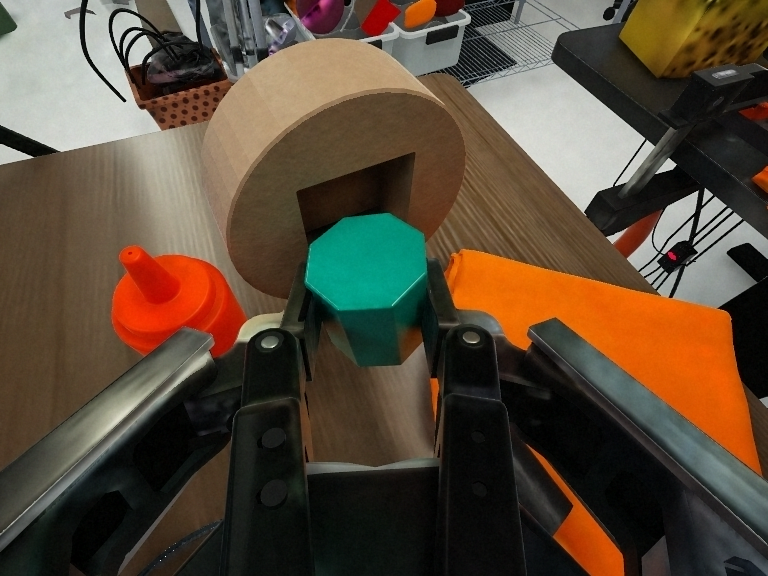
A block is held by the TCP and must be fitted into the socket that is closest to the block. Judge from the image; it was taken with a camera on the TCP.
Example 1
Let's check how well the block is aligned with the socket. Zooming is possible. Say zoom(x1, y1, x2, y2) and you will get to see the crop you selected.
zoom(230, 110, 500, 380)
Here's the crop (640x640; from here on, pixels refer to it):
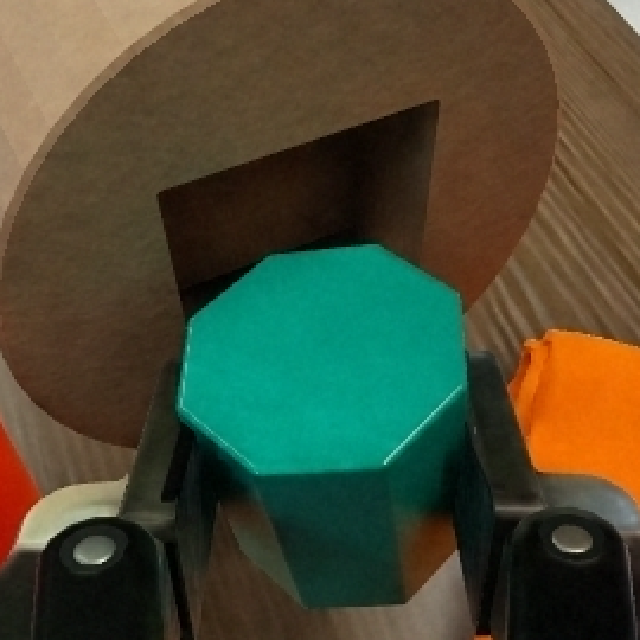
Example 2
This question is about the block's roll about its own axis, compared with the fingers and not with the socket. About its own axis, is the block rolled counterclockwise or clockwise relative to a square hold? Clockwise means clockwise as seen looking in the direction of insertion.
Counterclockwise
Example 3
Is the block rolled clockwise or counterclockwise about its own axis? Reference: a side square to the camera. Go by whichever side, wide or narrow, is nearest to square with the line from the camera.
Counterclockwise
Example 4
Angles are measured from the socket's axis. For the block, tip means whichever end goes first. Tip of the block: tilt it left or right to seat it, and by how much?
Left by 23.1°
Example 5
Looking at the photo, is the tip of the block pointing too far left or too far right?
It's pointing too far right.
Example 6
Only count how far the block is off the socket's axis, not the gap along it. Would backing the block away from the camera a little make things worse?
Yes
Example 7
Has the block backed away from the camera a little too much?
Yes
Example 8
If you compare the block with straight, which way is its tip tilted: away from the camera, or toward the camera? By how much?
Away from the camera, 13.5 degrees
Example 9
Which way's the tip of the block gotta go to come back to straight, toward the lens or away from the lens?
Toward
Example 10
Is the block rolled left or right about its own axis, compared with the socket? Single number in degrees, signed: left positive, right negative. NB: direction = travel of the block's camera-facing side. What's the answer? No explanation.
6.6
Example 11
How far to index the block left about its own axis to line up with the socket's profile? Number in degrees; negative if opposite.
-6.6
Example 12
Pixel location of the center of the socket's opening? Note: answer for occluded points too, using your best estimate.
(309, 259)
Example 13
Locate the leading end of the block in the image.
(339, 339)
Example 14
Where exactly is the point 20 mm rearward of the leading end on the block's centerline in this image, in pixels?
(343, 441)
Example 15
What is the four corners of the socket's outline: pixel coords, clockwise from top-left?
(155, 192), (440, 97), (415, 305), (201, 393)
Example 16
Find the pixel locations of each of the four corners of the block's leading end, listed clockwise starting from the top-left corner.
(258, 253), (386, 240), (404, 407), (302, 416)
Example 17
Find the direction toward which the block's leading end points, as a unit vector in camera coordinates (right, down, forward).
[-0.04, -0.81, 0.58]
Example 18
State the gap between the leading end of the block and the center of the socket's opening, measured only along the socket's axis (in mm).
8.0
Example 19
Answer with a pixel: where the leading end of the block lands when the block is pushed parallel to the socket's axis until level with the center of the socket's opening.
(317, 305)
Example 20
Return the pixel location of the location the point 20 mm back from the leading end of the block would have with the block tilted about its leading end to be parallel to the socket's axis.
(401, 432)
